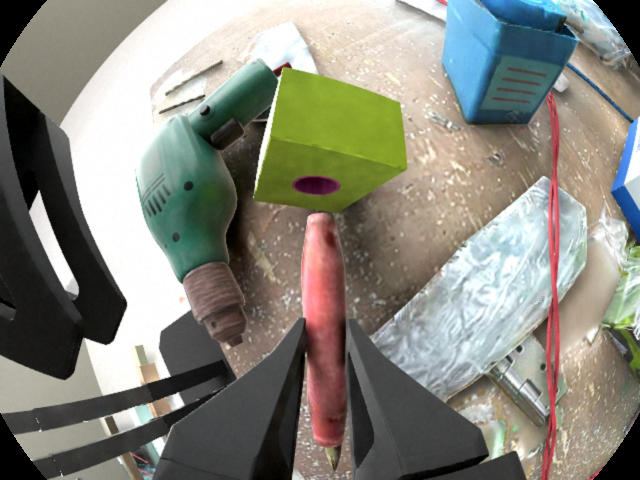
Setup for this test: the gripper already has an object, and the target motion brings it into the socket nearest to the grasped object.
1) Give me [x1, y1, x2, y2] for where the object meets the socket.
[180, 80, 470, 370]
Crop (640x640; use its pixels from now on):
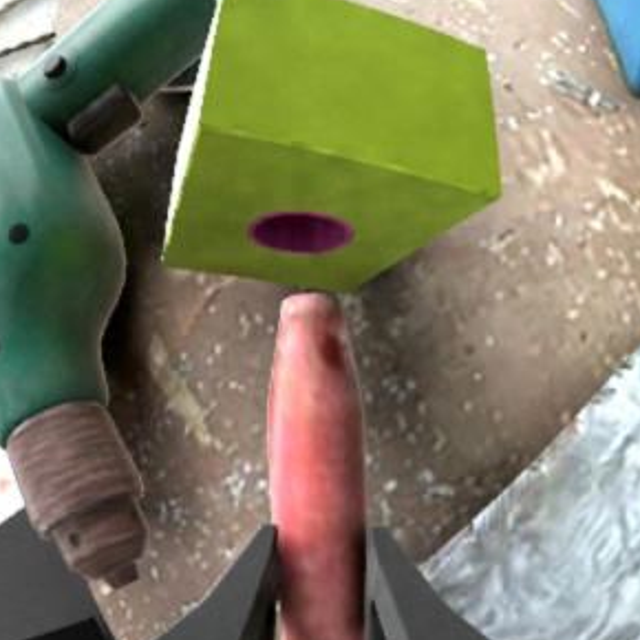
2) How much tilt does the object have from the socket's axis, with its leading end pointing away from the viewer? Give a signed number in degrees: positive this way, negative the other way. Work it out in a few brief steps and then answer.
If it were straight, the object would be seen about 75° from end-on
It's seen about 74° from end-on
Its back end leans 75 - 74 = 1° toward the viewer, so its leading end points away from the viewer
Final answer: 1
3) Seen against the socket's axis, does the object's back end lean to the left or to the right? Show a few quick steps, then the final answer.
Leading end at (310, 302)
50 mm back along its center line: (317, 539)
If it were straight, that would be at (297, 538)
The difference has a component of 19.6 px to the right
At about 4.86 px/mm, that's 19.6 / 4.86 = 4.0 mm
Its back end leans asin(4.0 / 50) = 5° that way, so its leading end points to the left
Final answer: right
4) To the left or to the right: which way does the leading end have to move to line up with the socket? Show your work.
Leading end at (310, 302), socket at (300, 234)
Gap along the axis ≈ 15.5 mm
Pushed straight in, it lands at (314, 235)
Its miss has a component of 14.1 px to the right
Scale that way ≈ 4.5 px/mm
Offset = 14.1 / 4.5 = 3.1 mm
Final answer: left
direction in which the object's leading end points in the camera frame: [-0.03, -0.98, 0.18]
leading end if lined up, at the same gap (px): (295, 301)
